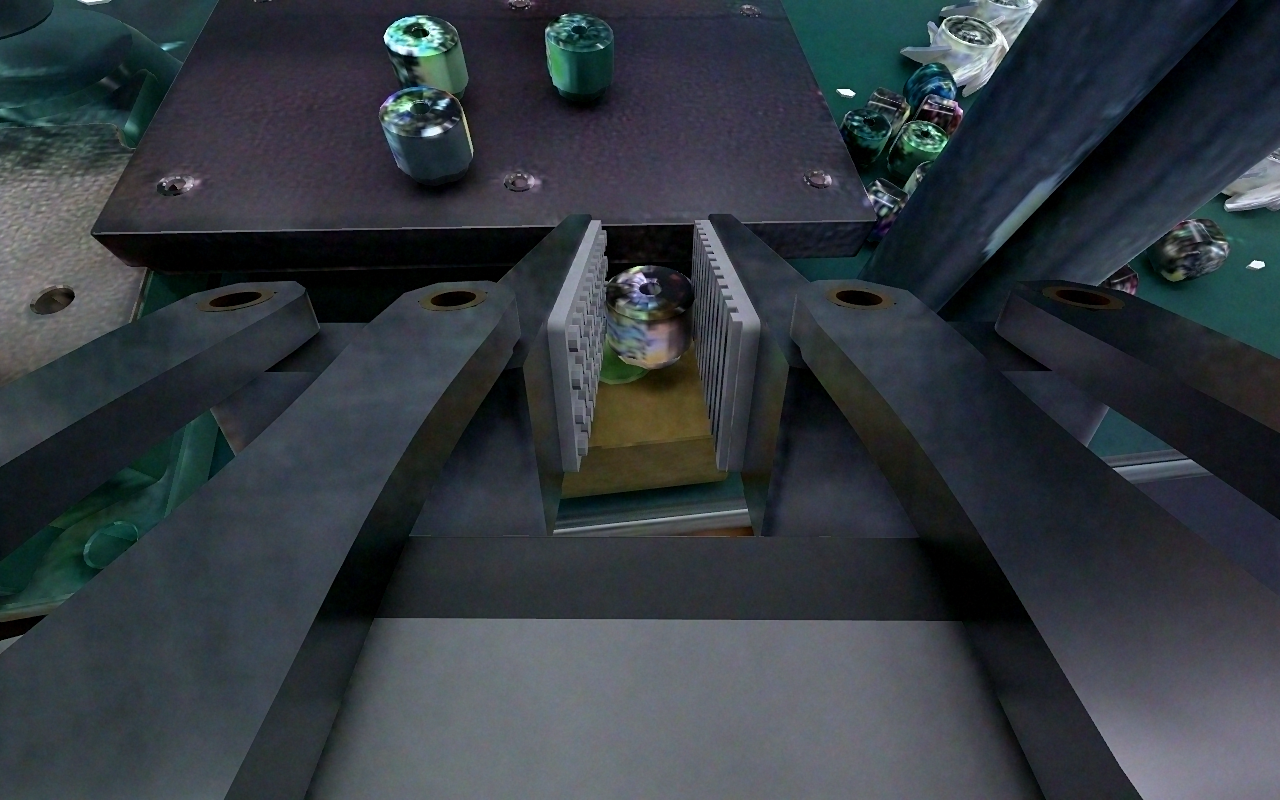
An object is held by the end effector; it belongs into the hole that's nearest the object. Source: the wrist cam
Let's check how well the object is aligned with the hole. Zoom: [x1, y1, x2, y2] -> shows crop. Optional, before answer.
[480, 220, 730, 470]
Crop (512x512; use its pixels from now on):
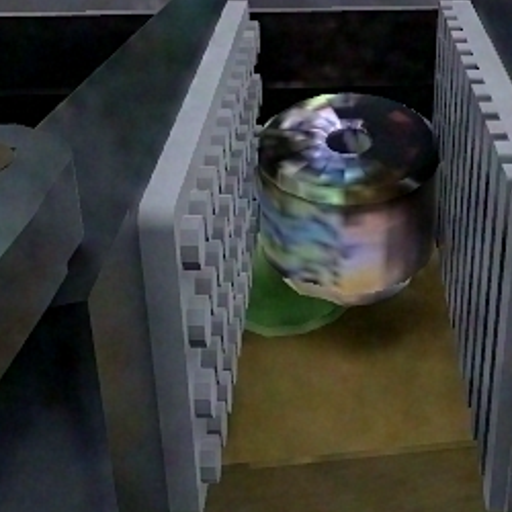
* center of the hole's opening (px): [272, 249]
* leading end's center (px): [347, 268]
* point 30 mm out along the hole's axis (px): [281, 58]
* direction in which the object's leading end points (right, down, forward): [0.01, 0.69, 0.73]
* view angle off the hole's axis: 34°
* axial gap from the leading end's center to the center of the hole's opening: 4.0 mm
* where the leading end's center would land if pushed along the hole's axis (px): [344, 288]
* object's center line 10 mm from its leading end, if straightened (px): [356, 214]
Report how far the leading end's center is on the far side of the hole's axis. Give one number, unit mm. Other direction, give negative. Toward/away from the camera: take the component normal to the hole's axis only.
-4.3
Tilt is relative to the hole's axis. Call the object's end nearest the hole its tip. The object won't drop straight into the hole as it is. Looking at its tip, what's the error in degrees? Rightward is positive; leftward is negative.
+6°
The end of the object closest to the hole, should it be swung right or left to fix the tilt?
It should be swung left.
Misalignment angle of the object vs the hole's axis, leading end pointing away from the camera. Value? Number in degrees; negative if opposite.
-15
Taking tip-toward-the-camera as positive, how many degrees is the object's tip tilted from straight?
15 degrees
